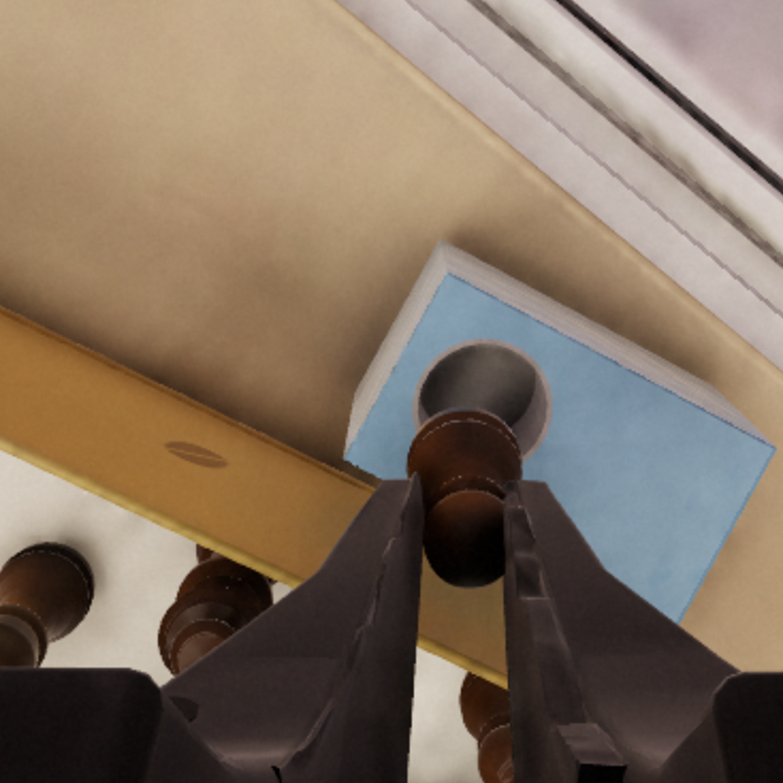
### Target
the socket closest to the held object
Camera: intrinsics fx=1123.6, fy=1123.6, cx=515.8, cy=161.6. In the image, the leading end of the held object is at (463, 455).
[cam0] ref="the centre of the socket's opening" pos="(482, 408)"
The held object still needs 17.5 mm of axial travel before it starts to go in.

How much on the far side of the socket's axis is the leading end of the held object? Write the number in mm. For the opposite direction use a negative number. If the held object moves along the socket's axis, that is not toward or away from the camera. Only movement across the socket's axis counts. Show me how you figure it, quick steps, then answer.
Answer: Leading end at (463, 455), socket at (482, 408)
Gap along the axis ≈ 17.5 mm
Pushed straight in, it lands at (458, 420)
Its miss has a component of 7.0 px away from the camera
Scale that way ≈ 6.17 px/mm
Offset = 7.0 / 6.17 = 1.1 mm
Answer: 1.1
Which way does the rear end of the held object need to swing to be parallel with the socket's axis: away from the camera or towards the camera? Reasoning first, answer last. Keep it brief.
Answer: Leading end at (463, 455)
20 mm back along its center line: (469, 524)
If it were straight, that would be at (471, 506)
The difference has a component of 17.6 px away from the camera
At about 7.75 px/mm, that's 17.6 / 7.75 = 2.3 mm
Its rear end leans asin(2.3 / 20) = 7° that way, so its leading end points towards the camera
Answer: Towards
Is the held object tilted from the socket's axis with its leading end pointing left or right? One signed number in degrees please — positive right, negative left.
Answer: 2
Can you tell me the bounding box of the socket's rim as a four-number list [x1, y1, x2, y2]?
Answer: [418, 344, 546, 471]
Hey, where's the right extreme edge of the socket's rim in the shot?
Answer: (546, 395)
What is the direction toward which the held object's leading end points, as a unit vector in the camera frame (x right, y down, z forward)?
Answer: [-0.08, -0.18, 0.98]
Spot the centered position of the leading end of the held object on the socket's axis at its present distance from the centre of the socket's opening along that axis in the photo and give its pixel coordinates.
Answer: (490, 442)
